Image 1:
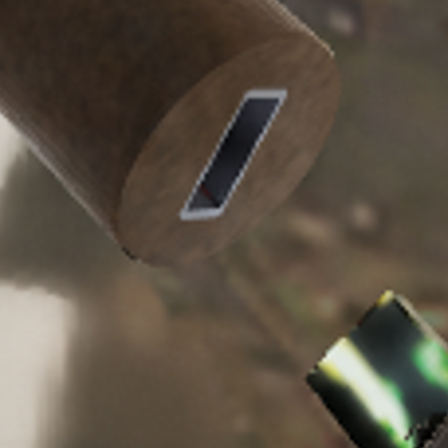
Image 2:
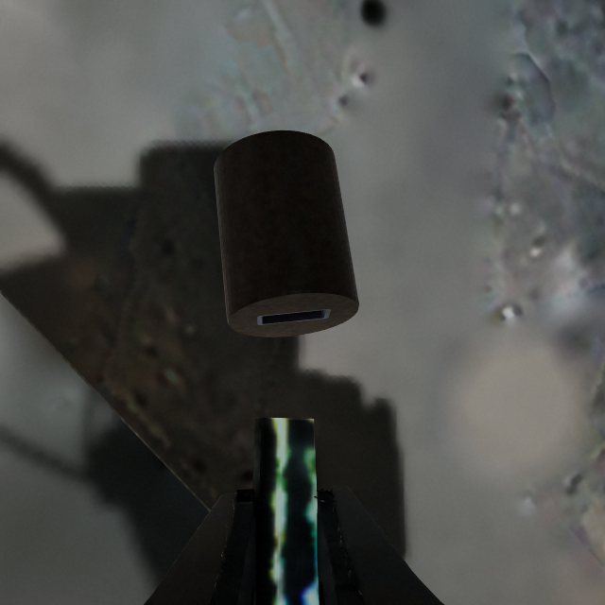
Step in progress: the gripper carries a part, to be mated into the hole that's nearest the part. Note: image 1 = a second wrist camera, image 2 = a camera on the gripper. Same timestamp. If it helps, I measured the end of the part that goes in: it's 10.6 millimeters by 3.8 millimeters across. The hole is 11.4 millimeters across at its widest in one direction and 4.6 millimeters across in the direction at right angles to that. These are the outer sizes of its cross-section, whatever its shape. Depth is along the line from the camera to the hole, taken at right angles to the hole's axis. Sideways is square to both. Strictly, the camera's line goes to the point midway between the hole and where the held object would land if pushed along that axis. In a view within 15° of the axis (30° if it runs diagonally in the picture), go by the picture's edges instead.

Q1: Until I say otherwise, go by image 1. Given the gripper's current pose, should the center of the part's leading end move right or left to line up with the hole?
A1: Right

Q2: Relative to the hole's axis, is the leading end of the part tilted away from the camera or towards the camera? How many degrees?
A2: 6.1° towards

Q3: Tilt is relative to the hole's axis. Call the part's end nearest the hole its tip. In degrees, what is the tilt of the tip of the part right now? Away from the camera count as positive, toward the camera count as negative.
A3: -6.1°

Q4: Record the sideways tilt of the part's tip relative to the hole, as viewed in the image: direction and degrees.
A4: Right, 3.7°

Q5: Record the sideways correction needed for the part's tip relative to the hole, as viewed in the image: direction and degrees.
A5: Left, 3.7°

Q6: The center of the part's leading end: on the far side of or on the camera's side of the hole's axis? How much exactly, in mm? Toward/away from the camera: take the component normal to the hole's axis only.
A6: 1.6 mm to the far side

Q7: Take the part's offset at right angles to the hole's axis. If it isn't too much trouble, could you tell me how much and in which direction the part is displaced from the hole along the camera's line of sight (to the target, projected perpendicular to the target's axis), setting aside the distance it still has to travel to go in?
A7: 1.6 mm away from the camera

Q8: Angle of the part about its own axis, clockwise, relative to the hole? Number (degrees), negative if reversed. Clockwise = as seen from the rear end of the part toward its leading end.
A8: +20.4

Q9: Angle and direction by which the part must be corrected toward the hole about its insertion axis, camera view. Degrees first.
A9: 20.4° counterclockwise
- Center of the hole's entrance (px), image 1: (233, 154)
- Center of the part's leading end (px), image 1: (352, 336)
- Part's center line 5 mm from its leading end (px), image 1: (395, 386)
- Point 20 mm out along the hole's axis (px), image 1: (395, 317)
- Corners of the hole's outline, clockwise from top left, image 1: (246, 98), (281, 98), (221, 208), (184, 211)
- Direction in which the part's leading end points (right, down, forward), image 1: [-0.59, -0.58, 0.56]
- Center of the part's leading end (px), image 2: (284, 418)
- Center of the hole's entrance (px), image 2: (293, 317)
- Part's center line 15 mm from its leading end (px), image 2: (284, 512)
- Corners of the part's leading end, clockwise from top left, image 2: (254, 419), (262, 416), (314, 418), (305, 420)
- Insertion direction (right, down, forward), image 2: [-0.12, -0.93, 0.34]
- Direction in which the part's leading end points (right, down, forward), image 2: [-0.01, -0.96, 0.29]
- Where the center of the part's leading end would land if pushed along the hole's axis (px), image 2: (273, 318)
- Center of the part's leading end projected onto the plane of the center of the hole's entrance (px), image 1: (211, 191)

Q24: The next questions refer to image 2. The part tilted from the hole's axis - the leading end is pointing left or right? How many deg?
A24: 6.4° right

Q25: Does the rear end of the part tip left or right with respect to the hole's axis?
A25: Left

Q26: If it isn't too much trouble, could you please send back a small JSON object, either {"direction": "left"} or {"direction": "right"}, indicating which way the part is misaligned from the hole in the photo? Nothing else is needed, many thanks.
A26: {"direction": "left"}

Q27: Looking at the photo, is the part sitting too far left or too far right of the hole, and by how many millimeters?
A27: Too far left, 3.7 mm
